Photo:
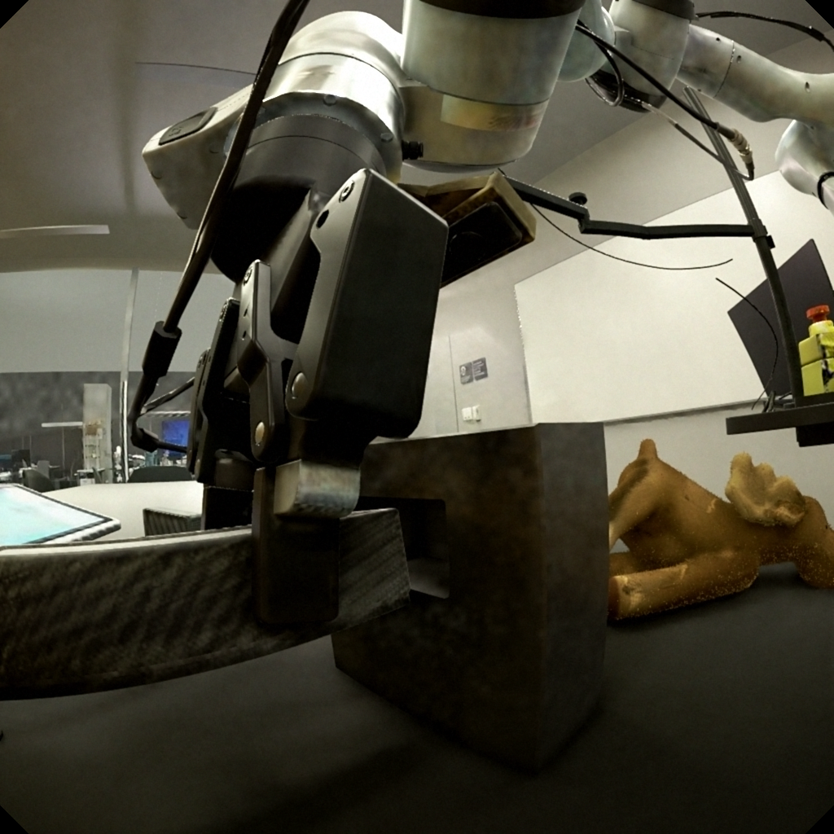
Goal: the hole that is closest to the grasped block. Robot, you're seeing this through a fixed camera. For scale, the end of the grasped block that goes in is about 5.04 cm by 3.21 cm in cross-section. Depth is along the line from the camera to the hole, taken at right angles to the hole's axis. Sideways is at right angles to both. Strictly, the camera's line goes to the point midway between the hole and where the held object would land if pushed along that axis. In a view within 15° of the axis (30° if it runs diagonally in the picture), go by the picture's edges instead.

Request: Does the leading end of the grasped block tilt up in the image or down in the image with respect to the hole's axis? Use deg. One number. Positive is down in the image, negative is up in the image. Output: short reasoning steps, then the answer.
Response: Leading end at (362, 552)
50 mm back along its center line: (231, 582)
If it were straight, that would be at (228, 579)
The difference has a component of 3.5 px down in the image
At about 3.33 px/mm, that's 3.5 / 3.33 = 1.1 mm
Its back end leans asin(1.1 / 50) = 1° that way, so its leading end points up in the image
=> -1

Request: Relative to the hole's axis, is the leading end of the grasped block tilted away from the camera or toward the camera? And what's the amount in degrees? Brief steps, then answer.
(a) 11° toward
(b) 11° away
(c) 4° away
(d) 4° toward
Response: If it were straight, the grasped block would be seen about 58° from end-on
It's seen about 54° from end-on
Its back end leans 58 - 54 = 4° toward the camera, so its leading end points away from the camera
=> c

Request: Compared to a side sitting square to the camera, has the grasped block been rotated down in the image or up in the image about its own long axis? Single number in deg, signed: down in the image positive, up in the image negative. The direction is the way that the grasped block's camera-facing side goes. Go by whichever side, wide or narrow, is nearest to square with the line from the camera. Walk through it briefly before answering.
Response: Across its leading end, its midline runs from (355, 510) to (369, 593)
Square to the camera, that would run from (351, 511) to (374, 593)
So it's rolled about 11° down in the image
=> 11

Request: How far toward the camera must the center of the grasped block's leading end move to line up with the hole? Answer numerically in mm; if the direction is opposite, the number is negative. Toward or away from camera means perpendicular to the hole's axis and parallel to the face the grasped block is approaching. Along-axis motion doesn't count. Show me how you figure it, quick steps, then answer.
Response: Leading end at (362, 552), hole at (395, 542)
Gap along the axis ≈ 8.9 mm
Pushed straight in, it lands at (382, 547)
Its miss has a component of 14.4 px away from the camera
Scale that way ≈ 1.62 px/mm
Offset = 14.4 / 1.62 = 8.9 mm
=> 8.9

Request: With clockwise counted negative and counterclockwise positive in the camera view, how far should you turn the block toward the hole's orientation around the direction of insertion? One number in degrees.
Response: -6°
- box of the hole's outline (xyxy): [352, 493, 451, 600]
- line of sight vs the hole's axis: 53°
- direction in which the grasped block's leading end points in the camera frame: [0.69, 0.01, 0.72]
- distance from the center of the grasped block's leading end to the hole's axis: 8.9 mm
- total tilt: 3°
